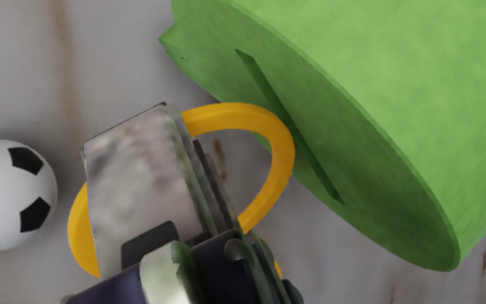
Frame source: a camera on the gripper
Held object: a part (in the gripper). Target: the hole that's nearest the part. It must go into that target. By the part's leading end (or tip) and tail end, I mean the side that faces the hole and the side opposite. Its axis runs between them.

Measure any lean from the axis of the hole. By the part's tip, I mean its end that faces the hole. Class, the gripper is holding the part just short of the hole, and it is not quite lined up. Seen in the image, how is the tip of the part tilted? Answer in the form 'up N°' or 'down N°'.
down 10°
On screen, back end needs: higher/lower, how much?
Lower, 10°
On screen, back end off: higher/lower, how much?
Higher, 10°
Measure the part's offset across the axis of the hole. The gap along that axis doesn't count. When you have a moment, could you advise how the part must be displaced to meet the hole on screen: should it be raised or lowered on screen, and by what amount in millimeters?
Lowered, 2.4 mm
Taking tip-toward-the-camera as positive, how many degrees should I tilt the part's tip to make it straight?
-4 degrees
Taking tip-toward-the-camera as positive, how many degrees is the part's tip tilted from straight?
4 degrees
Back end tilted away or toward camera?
away
